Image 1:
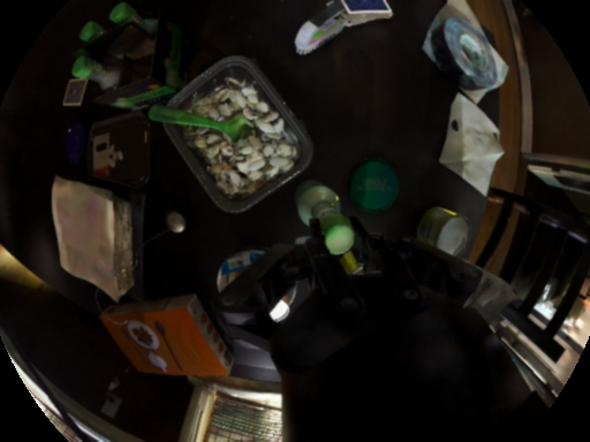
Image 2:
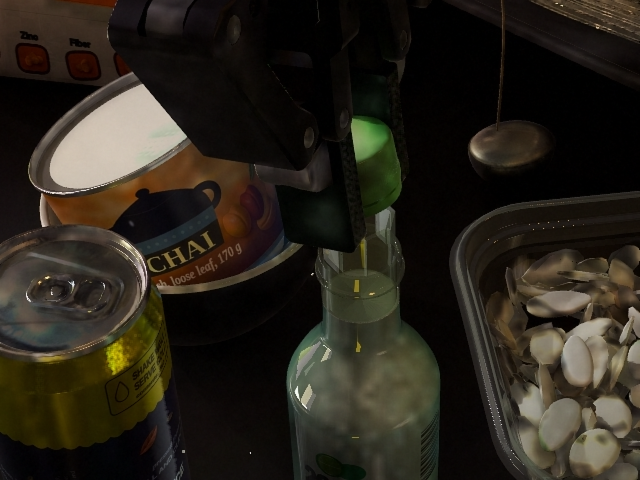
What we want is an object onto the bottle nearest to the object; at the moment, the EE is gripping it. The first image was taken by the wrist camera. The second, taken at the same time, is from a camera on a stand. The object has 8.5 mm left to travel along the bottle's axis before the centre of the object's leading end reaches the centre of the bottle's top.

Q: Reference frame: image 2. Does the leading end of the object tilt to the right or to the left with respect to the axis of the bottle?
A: Right
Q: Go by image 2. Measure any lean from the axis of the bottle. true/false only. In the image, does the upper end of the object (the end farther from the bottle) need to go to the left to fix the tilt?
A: false
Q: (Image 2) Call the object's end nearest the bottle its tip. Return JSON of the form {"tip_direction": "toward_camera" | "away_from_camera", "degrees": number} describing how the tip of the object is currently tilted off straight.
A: {"tip_direction": "toward_camera", "degrees": 4.6}
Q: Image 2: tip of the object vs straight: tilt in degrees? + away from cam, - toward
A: -4.6°
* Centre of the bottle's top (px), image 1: (331, 224)
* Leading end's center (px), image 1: (333, 228)
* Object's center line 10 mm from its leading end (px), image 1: (336, 234)
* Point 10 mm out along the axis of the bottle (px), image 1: (334, 228)
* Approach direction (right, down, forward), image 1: [-0.04, -0.26, 0.96]
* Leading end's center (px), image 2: (357, 192)
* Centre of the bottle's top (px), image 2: (358, 216)
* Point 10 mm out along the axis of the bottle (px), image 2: (357, 189)
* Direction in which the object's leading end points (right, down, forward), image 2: [0.19, 0.78, 0.60]
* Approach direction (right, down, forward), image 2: [0.04, 0.74, 0.67]
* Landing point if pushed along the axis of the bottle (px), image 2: (357, 215)
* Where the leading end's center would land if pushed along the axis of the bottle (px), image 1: (331, 225)
